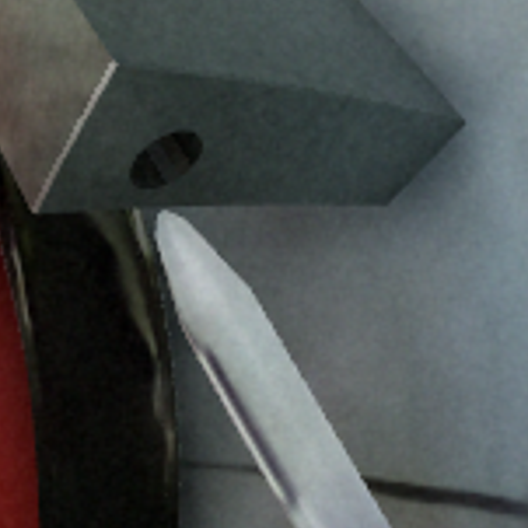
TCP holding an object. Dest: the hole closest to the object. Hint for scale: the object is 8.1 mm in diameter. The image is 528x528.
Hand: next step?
Tilt the object's rear end 2° right and 2° toward the camera, pivoting on its leading end. Move the object 3.5 mm right and 2.2 mm toward the camera. Then push it straight in.
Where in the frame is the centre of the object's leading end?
[161, 212]
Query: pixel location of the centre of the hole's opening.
[166, 160]
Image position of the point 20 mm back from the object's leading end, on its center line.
[247, 363]
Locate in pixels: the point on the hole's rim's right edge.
[201, 138]
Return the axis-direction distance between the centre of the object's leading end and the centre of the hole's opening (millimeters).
4.1 mm
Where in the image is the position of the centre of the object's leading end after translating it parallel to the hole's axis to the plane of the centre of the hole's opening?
[145, 186]
